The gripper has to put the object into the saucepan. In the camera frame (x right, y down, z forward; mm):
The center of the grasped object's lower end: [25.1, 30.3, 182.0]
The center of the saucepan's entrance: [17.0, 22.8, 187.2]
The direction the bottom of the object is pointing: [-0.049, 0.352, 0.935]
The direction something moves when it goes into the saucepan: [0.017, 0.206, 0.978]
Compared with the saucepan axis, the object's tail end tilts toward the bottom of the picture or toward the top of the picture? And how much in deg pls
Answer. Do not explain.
up, 9°

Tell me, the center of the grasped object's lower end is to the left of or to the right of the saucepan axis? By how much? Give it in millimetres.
right, 8.1 mm

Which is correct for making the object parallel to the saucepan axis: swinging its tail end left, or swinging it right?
left

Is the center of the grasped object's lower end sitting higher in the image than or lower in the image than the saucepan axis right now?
lower
